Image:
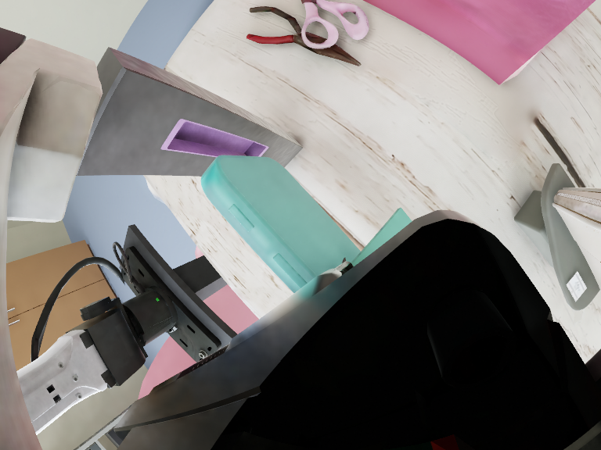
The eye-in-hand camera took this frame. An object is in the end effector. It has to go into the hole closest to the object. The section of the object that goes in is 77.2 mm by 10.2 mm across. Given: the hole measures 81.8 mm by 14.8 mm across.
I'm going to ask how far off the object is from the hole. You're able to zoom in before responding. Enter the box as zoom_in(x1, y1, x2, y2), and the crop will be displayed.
zoom_in(60, 0, 400, 340)
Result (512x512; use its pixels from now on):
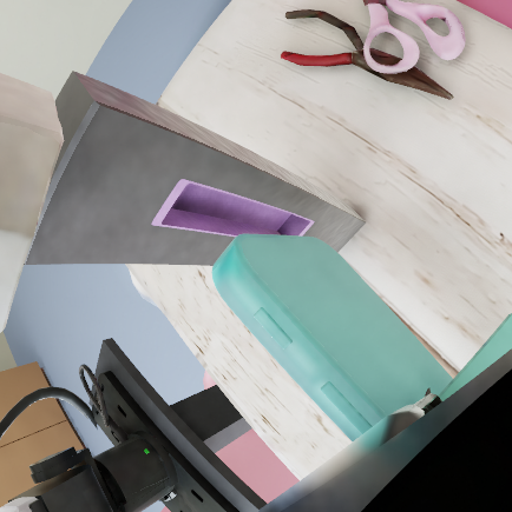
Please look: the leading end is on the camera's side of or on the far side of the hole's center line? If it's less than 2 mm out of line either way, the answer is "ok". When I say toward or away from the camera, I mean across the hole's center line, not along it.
Camera's side
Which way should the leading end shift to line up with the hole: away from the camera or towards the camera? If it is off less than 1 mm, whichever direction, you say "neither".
Away
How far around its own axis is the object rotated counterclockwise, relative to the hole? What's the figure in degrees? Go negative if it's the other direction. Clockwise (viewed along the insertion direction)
0
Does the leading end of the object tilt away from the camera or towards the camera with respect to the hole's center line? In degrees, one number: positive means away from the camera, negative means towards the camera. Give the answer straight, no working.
-7
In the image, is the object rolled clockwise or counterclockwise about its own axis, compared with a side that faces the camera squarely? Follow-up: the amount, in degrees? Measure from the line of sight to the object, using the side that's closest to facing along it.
Counterclockwise, 18°
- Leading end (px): (275, 245)
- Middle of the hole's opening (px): (252, 220)
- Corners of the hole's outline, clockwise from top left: (188, 181), (311, 221), (290, 245), (160, 224)
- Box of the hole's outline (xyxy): [160, 181, 311, 245]
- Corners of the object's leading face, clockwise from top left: (233, 231), (318, 236), (300, 254), (208, 262)
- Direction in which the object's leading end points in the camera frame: [-0.68, -0.74, -0.03]
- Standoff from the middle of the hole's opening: 19.5 mm
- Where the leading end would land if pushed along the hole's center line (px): (239, 207)
